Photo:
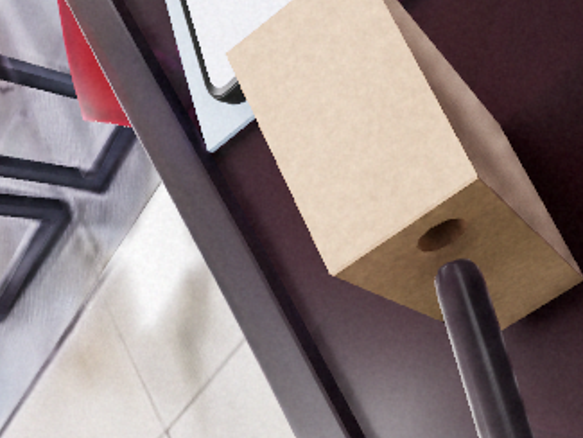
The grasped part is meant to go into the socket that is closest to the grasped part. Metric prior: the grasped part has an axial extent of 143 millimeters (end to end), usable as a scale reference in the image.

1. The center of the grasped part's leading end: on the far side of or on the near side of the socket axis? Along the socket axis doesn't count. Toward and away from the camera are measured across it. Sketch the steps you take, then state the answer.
Leading end at (455, 268), socket at (442, 235)
Gap along the axis ≈ 5.4 mm
Pushed straight in, it lands at (442, 243)
Its miss has a component of 7.6 px to the far side
Scale that way ≈ 2.36 px/mm
Offset = 7.6 / 2.36 = 3.2 mm
So: far side
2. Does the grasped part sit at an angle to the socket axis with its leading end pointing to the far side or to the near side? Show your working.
Leading end at (455, 268)
20 mm back along its center line: (486, 370)
If it were straight, that would be at (505, 364)
The difference has a component of 1.9 px to the near side
At about 1.48 px/mm, that's 1.9 / 1.48 = 1.3 mm
Its tail end leans asin(1.3 / 20) = 4° that way, so its leading end points to the far side
So: far side
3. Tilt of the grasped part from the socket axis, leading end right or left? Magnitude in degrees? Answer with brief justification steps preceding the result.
Leading end at (455, 268)
20 mm back along its center line: (486, 370)
If it were straight, that would be at (505, 364)
The difference has a component of 19.1 px left
At about 5.78 px/mm, that's 19.1 / 5.78 = 3.3 mm
Its tail end leans asin(3.3 / 20) = 9° that way, so its leading end points right
So: 9 degrees right
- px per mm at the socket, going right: 5.7
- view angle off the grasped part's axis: 65 degrees
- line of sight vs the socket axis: 65 degrees
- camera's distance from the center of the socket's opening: 14.7 cm
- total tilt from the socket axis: 10 degrees
